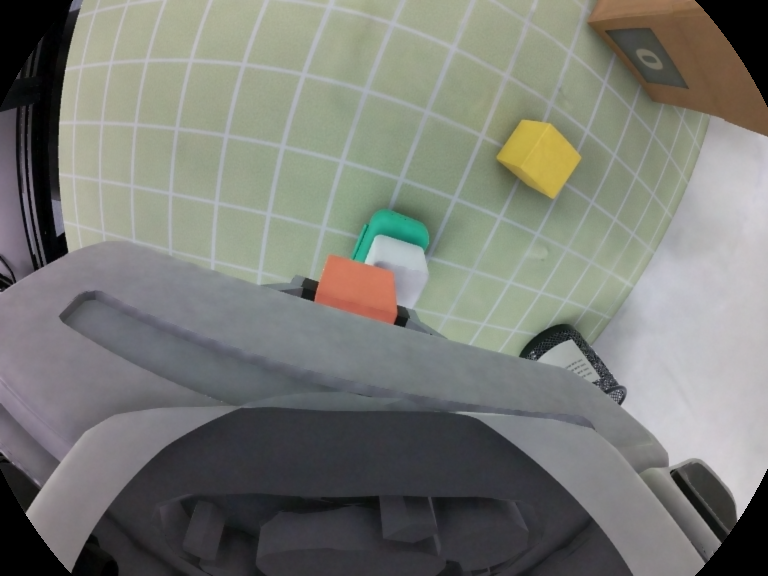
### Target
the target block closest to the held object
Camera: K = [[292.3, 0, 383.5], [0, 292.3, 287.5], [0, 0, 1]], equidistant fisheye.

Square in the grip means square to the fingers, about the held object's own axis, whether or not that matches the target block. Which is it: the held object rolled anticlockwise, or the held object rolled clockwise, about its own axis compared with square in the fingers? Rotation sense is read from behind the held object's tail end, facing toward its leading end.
anticlockwise
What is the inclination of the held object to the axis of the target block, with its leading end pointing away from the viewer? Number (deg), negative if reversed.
1
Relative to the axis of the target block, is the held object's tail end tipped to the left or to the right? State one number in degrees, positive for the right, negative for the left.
-5
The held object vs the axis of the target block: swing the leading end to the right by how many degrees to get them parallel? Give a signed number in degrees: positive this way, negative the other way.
-5
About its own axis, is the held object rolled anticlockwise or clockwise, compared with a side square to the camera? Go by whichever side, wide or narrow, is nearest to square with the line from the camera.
clockwise
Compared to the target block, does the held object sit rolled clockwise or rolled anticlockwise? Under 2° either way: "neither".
anticlockwise
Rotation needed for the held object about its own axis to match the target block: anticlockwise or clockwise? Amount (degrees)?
4° clockwise
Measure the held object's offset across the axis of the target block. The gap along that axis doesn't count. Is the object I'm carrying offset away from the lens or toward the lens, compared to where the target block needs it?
It's offset toward the lens.
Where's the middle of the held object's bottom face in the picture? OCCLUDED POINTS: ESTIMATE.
(353, 290)
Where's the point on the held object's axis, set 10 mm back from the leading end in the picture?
(352, 301)
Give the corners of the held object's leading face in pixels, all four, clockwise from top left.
(328, 253), (394, 270), (376, 322), (317, 308)
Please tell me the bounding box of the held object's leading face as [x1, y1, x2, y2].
[317, 253, 394, 322]
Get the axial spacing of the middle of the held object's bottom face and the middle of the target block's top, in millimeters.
4.3
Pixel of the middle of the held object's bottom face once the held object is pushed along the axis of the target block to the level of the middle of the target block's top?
(353, 285)
